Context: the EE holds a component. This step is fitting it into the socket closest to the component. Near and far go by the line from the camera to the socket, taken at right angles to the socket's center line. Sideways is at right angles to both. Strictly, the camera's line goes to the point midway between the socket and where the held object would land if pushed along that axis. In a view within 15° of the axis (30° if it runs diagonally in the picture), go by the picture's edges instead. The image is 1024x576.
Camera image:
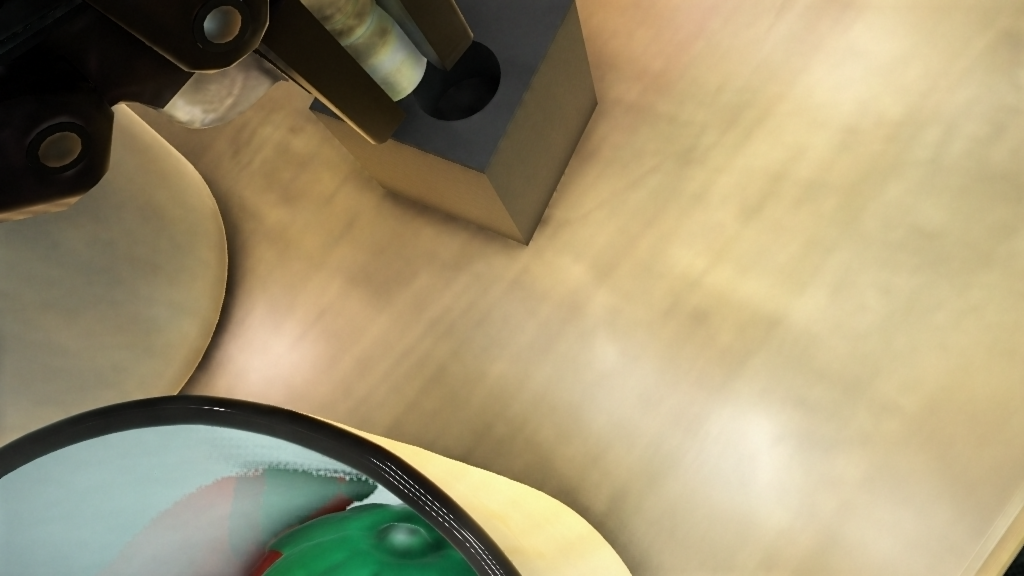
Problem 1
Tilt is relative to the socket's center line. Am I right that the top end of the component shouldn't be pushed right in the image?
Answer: No
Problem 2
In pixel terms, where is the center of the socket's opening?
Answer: x=456, y=79
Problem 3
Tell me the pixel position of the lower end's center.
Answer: x=391, y=68
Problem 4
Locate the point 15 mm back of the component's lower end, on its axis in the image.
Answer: x=343, y=15
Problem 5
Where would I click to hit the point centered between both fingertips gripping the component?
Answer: x=385, y=59
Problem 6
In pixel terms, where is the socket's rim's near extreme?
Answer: x=476, y=113
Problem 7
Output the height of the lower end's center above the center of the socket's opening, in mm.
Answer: 10 mm
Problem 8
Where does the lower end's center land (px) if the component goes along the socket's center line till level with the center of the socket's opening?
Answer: x=411, y=99
